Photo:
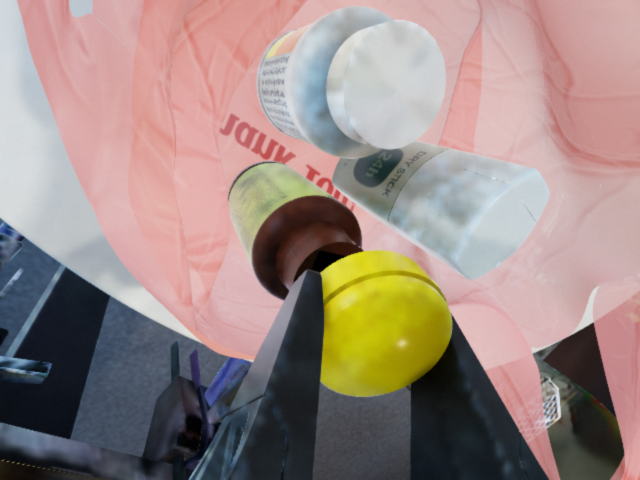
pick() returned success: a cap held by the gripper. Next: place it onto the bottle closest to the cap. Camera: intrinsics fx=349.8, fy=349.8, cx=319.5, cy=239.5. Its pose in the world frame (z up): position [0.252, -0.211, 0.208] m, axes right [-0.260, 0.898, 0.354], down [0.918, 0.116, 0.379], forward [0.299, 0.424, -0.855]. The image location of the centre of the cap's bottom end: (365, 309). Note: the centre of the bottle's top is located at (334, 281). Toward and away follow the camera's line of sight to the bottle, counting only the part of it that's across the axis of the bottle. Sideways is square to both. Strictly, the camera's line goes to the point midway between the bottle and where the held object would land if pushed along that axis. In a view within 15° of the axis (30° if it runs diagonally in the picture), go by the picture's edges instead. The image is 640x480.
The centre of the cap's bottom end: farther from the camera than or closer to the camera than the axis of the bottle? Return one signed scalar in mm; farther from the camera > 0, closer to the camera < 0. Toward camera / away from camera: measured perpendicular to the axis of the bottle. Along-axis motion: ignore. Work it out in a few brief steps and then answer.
Leading end at (365, 309), bottle at (334, 281)
Gap along the axis ≈ 26.3 mm
Pushed straight on, it lands at (331, 268)
Its miss has a component of 11.6 px closer to the camera
Scale that way ≈ 2.24 px/mm
Offset = 11.6 / 2.24 = 5.2 mm
Answer: -5.2

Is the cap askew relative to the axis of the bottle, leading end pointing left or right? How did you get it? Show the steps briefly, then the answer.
Leading end at (365, 309)
10 mm back along its center line: (377, 333)
If it were straight, that would be at (383, 330)
The difference has a component of 6.8 px left
At about 3.77 px/mm, that's 6.8 / 3.77 = 1.8 mm
Its back end leans asin(1.8 / 10) = 10° that way, so its leading end points right
Answer: Right

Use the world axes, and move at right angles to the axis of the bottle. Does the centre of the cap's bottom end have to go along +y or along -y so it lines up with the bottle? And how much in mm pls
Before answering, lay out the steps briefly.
Move right ≈ -2.2 mm, along [-0.77, 0.63, 0.00]
Move farther from the camera ≈ 5.2 mm, along [0.63, 0.77, 0.00]
y: -2.2 × 0.63 + 5.2 × 0.77 = 2.6 mm
Answer: 2.6 mm +y

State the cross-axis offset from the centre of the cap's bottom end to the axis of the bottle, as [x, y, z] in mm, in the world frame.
[4.9, 2.6, 0.0]

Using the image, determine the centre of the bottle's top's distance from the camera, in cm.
12.8 cm

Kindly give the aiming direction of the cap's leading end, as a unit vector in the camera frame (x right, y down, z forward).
[-0.19, -0.46, 0.87]

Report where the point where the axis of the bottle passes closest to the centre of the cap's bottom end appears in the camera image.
(368, 324)
